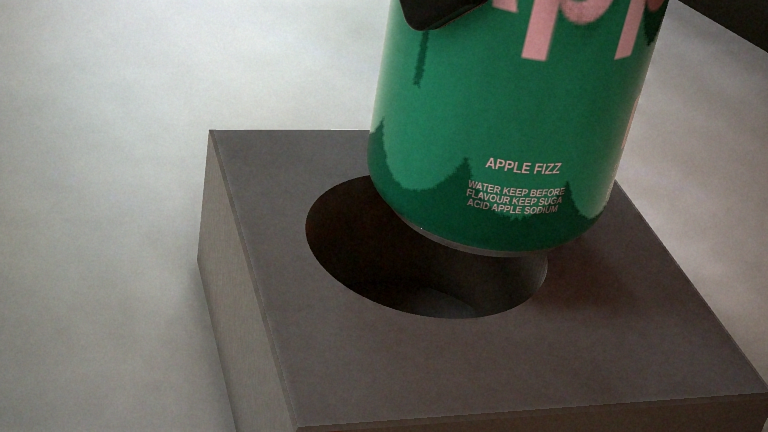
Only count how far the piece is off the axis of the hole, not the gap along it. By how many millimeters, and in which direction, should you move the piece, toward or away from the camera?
9 mm toward the camera
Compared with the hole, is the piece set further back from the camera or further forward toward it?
Further back
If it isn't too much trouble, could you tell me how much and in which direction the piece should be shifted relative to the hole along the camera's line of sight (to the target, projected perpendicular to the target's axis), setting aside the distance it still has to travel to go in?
9 mm toward the camera
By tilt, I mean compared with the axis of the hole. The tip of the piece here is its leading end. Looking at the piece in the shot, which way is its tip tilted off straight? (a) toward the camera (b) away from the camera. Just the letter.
b
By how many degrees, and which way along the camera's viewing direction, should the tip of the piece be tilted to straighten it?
1.8° toward the camera
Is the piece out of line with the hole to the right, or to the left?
right
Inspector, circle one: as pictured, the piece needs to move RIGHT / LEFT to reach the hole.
Left
